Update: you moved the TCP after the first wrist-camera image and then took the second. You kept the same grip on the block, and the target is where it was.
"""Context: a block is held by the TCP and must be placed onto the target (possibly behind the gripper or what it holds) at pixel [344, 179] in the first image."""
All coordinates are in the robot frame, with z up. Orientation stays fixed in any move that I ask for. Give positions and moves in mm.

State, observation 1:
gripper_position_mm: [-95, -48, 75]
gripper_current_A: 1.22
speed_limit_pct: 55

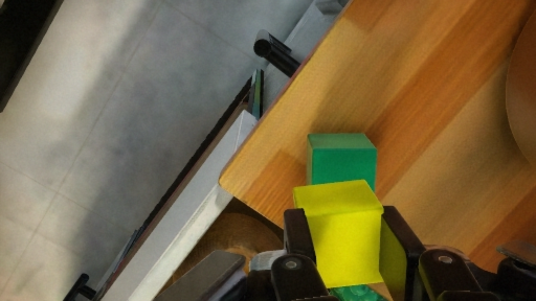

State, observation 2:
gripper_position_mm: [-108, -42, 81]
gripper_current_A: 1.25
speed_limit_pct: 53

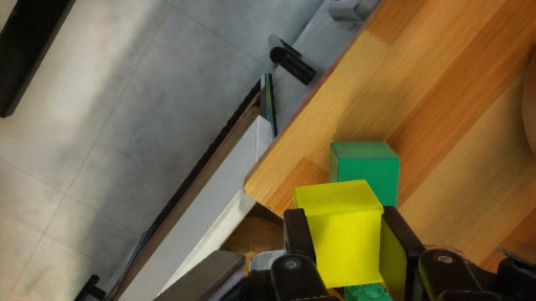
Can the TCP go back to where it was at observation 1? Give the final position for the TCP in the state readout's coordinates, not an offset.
[-95, -48, 75]
